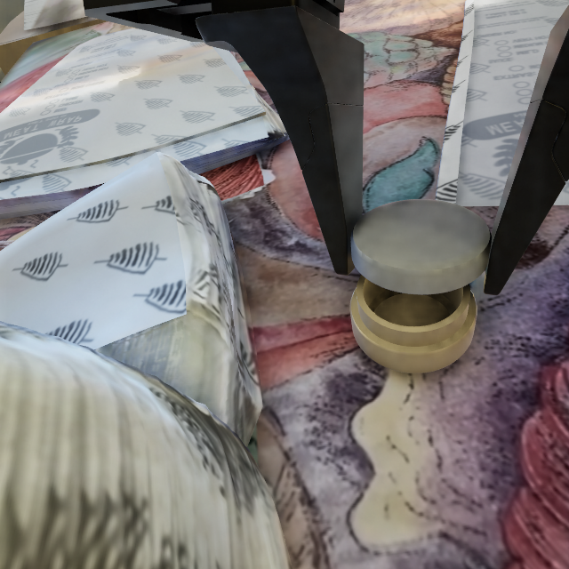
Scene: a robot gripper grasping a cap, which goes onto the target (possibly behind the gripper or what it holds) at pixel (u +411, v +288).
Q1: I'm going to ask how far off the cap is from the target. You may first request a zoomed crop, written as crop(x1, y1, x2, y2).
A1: crop(320, 180, 550, 410)
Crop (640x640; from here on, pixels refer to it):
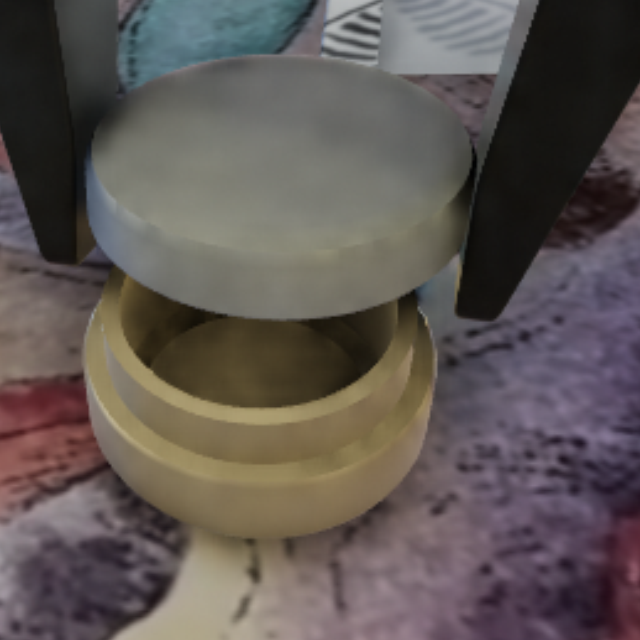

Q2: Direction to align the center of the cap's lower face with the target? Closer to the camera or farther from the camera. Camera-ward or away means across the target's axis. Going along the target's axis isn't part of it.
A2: Closer

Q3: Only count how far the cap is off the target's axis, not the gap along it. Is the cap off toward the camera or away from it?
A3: away

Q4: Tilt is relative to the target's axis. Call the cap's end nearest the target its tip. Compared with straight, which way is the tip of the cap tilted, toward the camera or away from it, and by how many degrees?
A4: Toward the camera, 8°

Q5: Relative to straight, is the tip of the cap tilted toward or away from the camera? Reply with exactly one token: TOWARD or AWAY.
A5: TOWARD

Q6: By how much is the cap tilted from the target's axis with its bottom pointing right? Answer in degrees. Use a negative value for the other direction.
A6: -1

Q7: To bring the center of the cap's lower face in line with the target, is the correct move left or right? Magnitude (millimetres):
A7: Left, 1.4 mm

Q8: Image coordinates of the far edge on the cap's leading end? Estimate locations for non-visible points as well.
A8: (271, 111)

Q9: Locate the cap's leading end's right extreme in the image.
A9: (467, 210)

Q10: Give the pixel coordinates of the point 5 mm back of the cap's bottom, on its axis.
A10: (272, 167)

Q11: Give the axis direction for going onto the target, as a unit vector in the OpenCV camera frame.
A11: [0.19, 0.68, 0.71]

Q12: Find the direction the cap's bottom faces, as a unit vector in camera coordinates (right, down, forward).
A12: [0.13, 0.78, 0.62]

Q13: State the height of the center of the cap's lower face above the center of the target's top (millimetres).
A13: 8.6 mm

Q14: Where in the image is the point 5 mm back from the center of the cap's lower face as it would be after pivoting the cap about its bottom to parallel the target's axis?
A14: (271, 171)

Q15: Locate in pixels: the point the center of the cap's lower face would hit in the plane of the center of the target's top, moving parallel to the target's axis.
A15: (268, 261)
